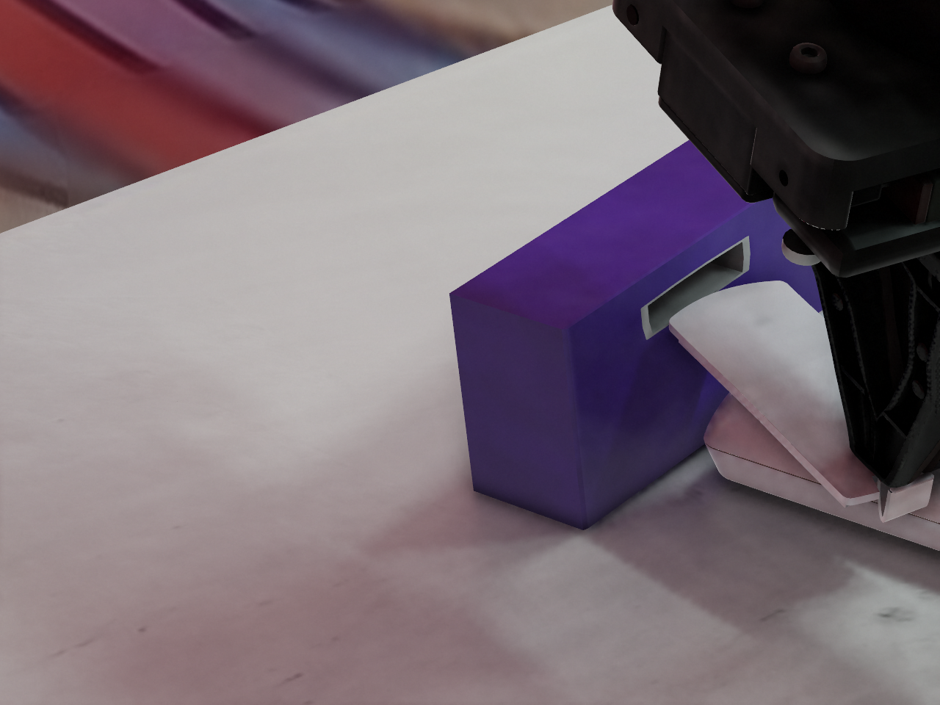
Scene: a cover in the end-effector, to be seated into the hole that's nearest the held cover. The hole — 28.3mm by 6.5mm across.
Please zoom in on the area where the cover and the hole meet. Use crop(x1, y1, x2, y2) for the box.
crop(420, 90, 940, 610)
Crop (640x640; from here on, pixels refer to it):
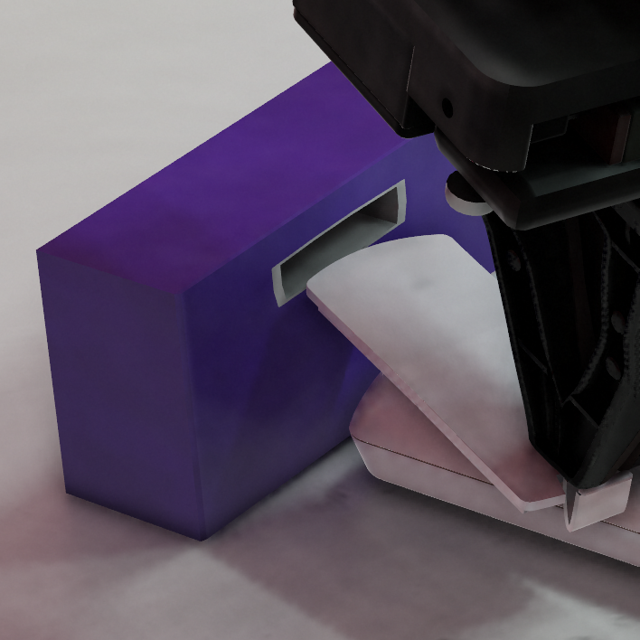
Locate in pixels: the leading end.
(366, 254)
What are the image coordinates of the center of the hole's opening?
(340, 242)
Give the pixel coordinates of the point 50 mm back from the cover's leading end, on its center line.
(555, 438)
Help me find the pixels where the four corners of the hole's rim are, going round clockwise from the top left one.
(280, 263), (396, 184), (399, 221), (283, 301)
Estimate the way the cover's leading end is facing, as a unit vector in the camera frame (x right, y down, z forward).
[-0.49, -0.53, 0.69]
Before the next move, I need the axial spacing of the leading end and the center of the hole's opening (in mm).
5.1 mm
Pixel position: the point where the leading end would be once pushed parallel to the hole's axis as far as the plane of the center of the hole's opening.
(339, 245)
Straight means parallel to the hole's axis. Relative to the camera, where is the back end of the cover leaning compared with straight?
Toward the camera
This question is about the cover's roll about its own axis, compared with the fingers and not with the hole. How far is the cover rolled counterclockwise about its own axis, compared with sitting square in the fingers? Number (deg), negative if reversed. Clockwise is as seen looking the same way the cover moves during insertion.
3.2
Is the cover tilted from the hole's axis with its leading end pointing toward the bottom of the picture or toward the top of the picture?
Up
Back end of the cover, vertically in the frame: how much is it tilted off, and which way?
20.0°, down
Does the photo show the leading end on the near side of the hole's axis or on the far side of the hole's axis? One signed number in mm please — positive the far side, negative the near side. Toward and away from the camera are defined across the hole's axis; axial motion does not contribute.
-0.1
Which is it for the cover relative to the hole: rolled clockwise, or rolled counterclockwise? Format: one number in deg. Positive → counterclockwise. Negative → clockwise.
0.8
